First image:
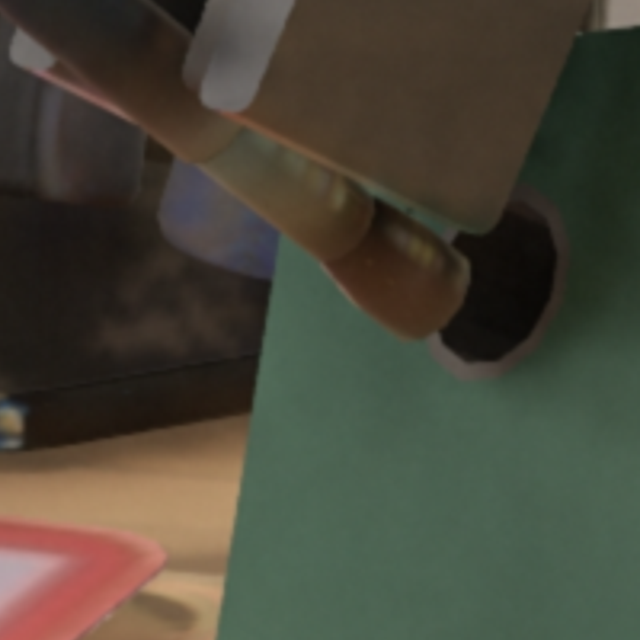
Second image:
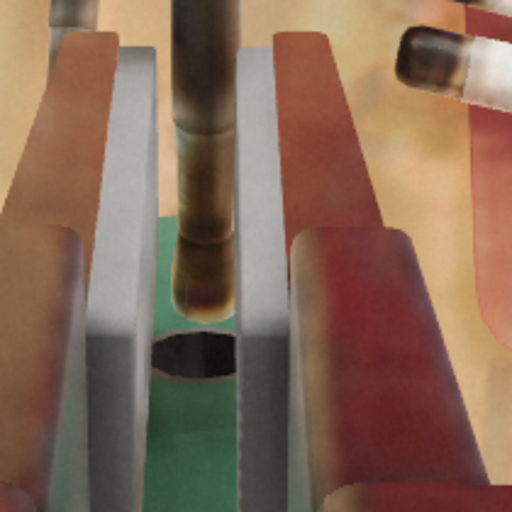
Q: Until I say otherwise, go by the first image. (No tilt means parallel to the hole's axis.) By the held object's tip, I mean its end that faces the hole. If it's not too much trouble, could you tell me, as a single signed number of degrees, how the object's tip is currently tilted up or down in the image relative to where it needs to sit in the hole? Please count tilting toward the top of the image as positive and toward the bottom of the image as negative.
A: -14°
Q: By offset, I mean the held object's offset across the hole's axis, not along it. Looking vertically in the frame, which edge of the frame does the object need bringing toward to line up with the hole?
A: The top edge
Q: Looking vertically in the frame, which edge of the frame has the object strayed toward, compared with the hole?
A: The bottom edge
